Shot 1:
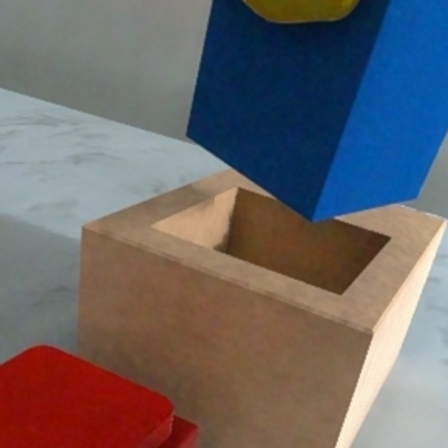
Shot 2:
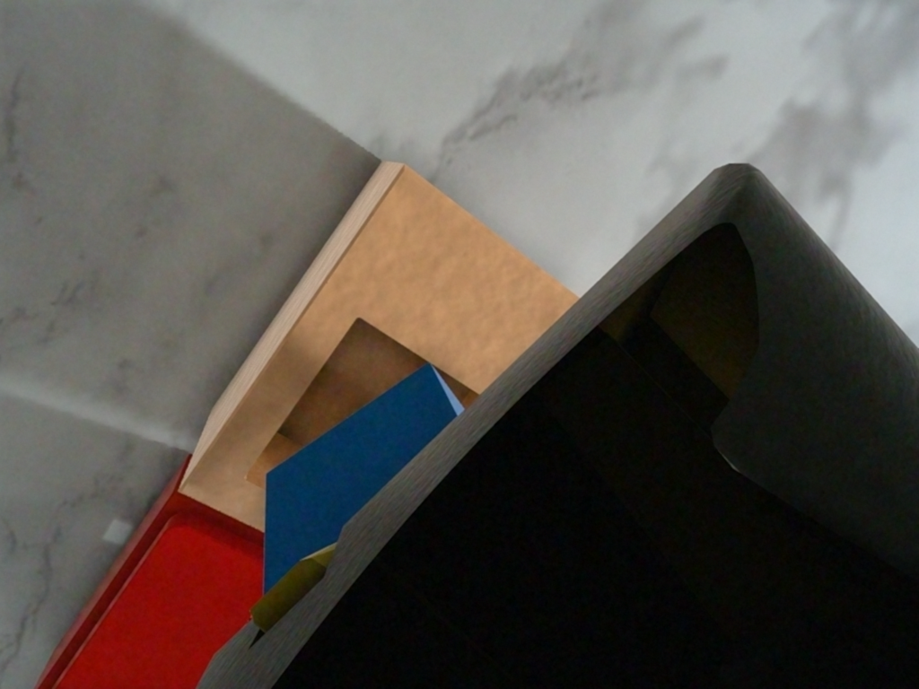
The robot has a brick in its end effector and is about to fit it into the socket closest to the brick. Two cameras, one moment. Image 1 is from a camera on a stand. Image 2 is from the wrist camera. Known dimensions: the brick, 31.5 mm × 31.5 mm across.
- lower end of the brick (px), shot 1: [304, 168]
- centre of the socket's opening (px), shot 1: [280, 232]
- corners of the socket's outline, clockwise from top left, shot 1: [148, 226], [237, 186], [392, 237], [341, 296]
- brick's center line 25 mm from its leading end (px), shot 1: [353, 18]
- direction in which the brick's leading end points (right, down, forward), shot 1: [-0.26, 0.75, 0.61]
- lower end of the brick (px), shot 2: [401, 479]
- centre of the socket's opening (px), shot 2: [384, 447]
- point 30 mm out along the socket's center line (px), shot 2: [404, 539]
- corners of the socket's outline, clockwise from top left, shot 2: [357, 316], [515, 417], [406, 561], [243, 478]
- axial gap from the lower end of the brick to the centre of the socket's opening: 13 mm
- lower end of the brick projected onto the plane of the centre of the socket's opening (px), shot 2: [393, 446]
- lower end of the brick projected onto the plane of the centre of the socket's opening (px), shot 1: [289, 233]
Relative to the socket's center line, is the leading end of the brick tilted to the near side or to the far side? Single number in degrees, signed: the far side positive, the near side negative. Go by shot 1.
6
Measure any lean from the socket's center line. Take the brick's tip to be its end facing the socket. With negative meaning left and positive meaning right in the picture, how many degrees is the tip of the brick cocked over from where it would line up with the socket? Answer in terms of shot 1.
-5°
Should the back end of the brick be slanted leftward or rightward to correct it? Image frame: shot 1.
It should be slanted leftward.
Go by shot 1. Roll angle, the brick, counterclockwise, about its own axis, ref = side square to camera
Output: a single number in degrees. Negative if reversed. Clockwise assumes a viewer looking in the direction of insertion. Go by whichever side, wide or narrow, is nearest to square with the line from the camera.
-36
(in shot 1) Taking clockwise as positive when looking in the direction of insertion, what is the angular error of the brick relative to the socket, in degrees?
20°
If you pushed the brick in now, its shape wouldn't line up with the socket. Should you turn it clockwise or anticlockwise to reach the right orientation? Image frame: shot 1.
Turn it anticlockwise.
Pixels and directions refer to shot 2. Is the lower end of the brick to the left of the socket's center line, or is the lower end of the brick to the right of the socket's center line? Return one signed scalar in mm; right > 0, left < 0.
2
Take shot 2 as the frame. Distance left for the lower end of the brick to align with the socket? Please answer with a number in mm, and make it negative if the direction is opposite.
2
